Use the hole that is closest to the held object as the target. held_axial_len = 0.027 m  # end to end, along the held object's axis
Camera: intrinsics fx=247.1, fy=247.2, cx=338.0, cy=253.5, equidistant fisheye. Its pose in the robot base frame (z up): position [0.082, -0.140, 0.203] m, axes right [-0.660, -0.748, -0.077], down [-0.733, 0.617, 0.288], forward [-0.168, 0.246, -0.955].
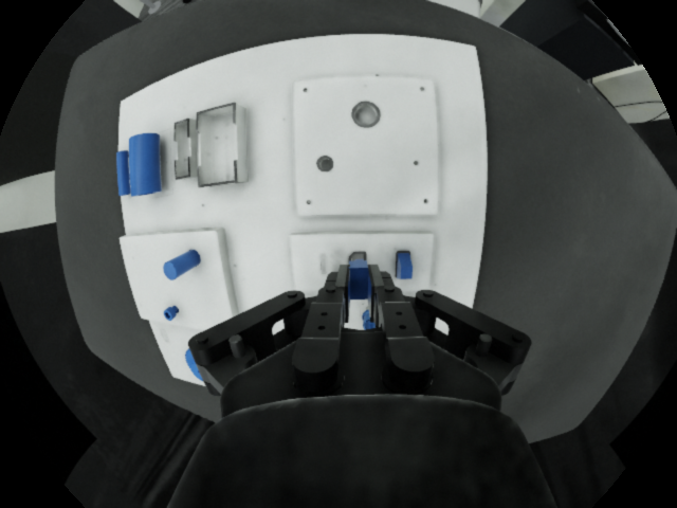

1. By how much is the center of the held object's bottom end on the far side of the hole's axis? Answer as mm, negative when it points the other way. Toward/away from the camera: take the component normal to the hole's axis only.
-2
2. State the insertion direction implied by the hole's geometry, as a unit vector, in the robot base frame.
[0.00, 0.00, -1.00]
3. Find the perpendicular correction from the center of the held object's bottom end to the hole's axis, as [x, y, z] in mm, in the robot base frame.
[-1.6, 1.9, 0.0]
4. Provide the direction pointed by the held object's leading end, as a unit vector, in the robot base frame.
[-0.03, 0.05, -1.00]
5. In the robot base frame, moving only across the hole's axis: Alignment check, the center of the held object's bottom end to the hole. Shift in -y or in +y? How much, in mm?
+y, 2 mm
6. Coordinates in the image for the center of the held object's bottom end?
[358, 270]
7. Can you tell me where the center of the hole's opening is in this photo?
[357, 265]
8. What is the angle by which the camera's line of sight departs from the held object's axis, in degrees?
17 degrees
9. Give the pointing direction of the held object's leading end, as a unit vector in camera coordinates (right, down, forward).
[0.06, -0.23, 0.97]
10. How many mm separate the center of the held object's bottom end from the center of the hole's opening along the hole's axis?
Hard to tell from this far: about 10 to 31 mm. A closer look would settle it.
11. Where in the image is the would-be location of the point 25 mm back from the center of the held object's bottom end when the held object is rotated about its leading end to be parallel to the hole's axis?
[357, 284]
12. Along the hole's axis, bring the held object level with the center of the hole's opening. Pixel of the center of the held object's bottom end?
[358, 262]
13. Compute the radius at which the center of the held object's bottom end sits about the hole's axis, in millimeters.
3 mm
